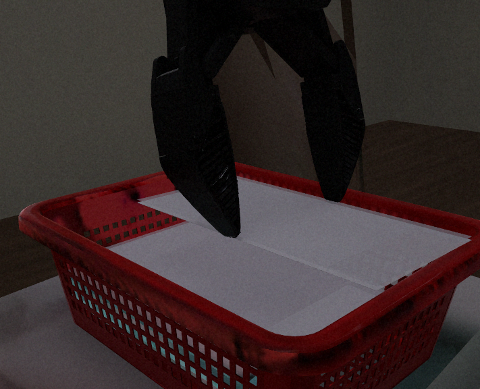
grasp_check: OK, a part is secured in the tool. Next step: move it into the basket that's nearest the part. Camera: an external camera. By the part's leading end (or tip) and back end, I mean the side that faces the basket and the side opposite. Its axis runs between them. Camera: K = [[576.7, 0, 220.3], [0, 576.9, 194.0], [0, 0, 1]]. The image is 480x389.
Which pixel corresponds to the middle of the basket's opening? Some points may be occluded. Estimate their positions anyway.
(241, 219)
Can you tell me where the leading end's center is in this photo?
(287, 219)
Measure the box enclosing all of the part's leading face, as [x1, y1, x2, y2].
[137, 178, 471, 291]
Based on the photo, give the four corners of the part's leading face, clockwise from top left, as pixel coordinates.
(137, 202), (236, 178), (471, 240), (376, 291)
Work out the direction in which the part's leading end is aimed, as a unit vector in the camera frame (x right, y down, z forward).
[0.00, 0.96, 0.28]
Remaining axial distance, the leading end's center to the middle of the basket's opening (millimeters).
4.4 mm
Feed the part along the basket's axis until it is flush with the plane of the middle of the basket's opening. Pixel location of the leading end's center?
(287, 226)
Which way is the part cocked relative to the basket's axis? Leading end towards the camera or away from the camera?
Towards
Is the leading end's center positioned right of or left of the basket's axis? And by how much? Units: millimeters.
27.4 mm right
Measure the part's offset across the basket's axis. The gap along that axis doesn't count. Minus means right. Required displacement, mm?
27.4 mm
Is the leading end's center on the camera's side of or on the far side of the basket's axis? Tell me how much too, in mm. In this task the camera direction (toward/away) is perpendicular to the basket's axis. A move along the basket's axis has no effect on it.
10.6 mm to the camera's side
